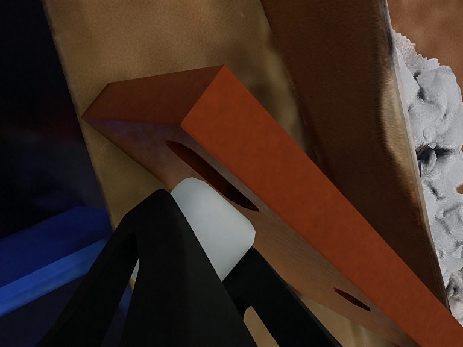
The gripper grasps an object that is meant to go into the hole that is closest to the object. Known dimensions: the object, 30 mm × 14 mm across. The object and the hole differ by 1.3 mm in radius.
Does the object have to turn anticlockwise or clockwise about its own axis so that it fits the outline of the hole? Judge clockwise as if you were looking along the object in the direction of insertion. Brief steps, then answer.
Across its leading end, its midline runs from (217, 193) to (239, 212)
Matched to the hole, that would run from (220, 196) to (236, 209)
So it's rolled about 16° clockwise
=> anticlockwise

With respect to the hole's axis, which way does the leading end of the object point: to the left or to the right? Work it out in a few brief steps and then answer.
Leading end at (228, 202)
10 mm back along its center line: (204, 230)
If it were straight, that would be at (207, 233)
The difference has a component of 4.0 px to the left
At about 3.71 px/mm, that's 4.0 / 3.71 = 1.1 mm
Its back end leans asin(1.1 / 10) = 6° that way, so its leading end points to the right
=> right

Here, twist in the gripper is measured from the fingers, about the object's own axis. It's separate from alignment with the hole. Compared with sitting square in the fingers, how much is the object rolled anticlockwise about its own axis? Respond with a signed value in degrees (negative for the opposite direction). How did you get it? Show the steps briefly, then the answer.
Across its leading end, its midline runs from (217, 193) to (239, 212)
Square in the fingers, that would run from (220, 196) to (236, 209)
So it's rolled about 17° clockwise
=> -17

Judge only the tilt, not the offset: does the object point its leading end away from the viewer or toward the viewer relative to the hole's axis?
toward

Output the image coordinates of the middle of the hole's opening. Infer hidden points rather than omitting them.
(212, 177)

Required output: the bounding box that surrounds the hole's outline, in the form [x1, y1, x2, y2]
[164, 140, 258, 211]

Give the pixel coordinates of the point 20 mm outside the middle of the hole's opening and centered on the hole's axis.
(170, 238)

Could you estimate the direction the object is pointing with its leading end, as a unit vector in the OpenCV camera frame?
[0.65, -0.76, 0.08]

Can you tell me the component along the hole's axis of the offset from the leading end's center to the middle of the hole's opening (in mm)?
3.3 mm

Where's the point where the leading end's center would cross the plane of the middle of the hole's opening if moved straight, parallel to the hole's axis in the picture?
(235, 192)
